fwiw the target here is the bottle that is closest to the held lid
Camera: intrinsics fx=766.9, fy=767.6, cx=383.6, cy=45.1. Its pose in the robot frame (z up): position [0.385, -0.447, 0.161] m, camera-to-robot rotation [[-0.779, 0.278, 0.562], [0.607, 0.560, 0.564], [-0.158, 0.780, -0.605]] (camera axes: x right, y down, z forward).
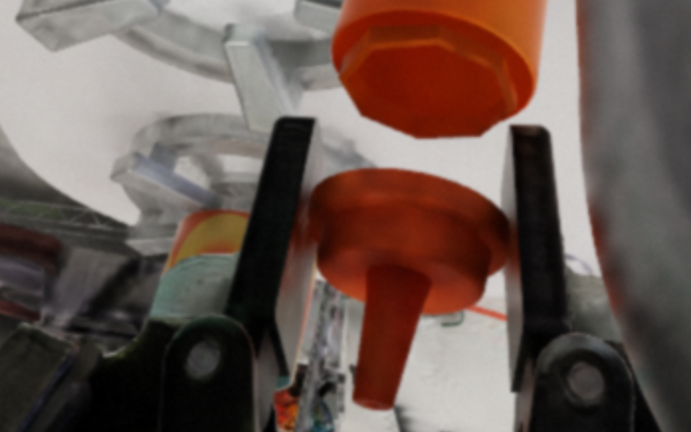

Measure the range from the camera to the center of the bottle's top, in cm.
12.6 cm
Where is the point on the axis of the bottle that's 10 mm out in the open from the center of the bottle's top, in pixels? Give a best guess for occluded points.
(417, 146)
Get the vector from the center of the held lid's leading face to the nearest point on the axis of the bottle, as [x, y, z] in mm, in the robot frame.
[-11.5, -14.1, 0.0]
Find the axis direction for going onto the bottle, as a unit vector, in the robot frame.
[0.00, 0.00, -1.00]
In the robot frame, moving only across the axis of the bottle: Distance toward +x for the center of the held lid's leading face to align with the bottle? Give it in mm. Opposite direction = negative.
-11
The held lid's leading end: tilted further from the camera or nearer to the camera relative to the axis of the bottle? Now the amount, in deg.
1° further
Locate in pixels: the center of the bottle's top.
(425, 94)
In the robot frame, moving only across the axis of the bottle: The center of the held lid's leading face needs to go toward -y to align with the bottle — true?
yes
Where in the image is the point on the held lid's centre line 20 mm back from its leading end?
(393, 332)
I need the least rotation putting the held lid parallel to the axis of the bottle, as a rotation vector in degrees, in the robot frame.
[0, 1, 0]
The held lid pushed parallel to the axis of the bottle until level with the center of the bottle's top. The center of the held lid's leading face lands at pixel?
(419, 149)
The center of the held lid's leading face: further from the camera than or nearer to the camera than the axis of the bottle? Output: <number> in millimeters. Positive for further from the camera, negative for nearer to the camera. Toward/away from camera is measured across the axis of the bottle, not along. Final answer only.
+18
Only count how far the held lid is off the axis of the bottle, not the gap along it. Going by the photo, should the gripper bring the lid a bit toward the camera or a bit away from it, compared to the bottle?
A bit toward the camera, 18 mm.
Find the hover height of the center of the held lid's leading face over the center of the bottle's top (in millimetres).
13
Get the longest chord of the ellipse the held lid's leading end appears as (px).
204
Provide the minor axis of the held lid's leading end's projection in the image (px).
93
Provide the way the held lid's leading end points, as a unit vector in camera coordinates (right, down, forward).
[0.15, -0.77, 0.62]
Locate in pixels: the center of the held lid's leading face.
(409, 216)
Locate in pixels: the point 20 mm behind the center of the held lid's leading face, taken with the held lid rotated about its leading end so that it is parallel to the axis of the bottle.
(391, 333)
